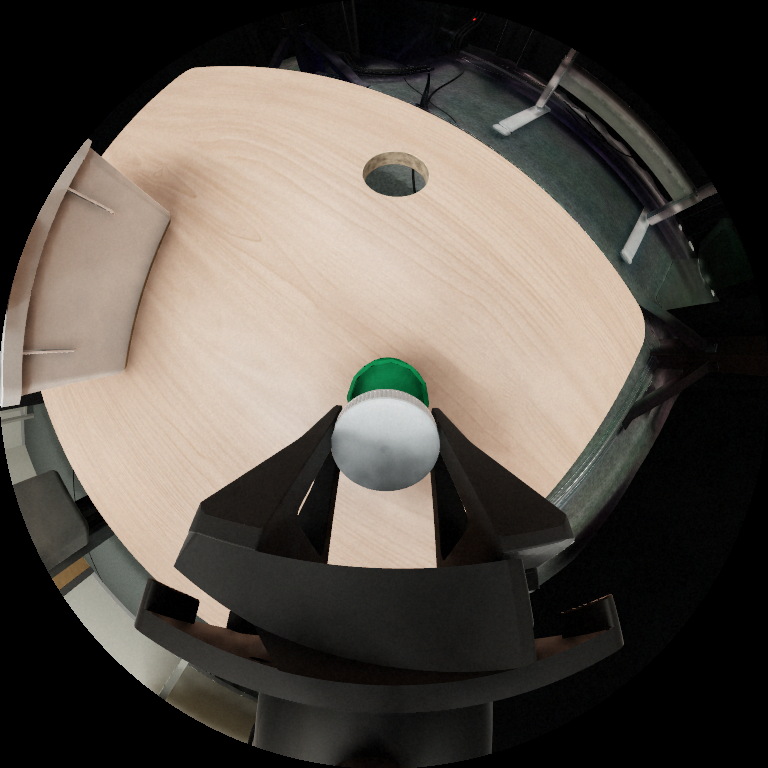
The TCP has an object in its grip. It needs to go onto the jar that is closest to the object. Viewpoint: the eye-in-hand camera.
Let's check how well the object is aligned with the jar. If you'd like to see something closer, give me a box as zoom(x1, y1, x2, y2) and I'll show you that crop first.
zoom(280, 300, 520, 540)
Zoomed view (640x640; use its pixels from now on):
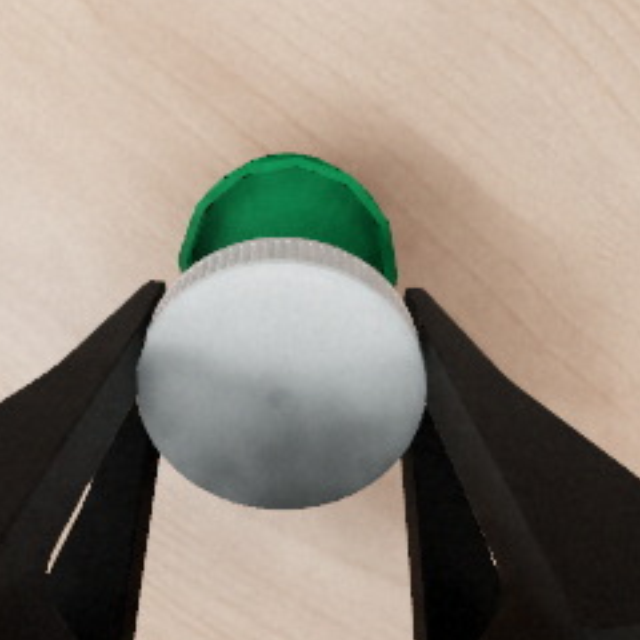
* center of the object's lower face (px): (281, 368)
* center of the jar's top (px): (287, 269)
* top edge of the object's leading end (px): (281, 237)
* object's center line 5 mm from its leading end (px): (281, 385)
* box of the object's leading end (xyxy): [145, 237, 418, 476]
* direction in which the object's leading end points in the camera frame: [0.03, -0.30, 0.95]
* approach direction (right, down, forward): [0.01, -0.08, 1.00]
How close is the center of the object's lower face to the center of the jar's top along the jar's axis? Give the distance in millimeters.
Unclear when looking along the axis: about 0 to 12 mm. A look from the side would settle it.
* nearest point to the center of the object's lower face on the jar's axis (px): (288, 279)
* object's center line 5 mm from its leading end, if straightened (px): (281, 378)
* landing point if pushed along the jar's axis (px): (281, 351)
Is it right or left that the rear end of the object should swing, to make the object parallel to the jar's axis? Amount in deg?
1 deg right
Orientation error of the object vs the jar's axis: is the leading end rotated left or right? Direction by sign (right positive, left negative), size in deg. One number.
1
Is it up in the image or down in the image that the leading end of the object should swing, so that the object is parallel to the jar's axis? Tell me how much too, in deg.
13 deg down
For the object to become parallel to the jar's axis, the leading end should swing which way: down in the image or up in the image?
down
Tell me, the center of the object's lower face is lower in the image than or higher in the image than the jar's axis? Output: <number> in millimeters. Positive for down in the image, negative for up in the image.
13
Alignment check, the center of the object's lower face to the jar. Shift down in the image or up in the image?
up
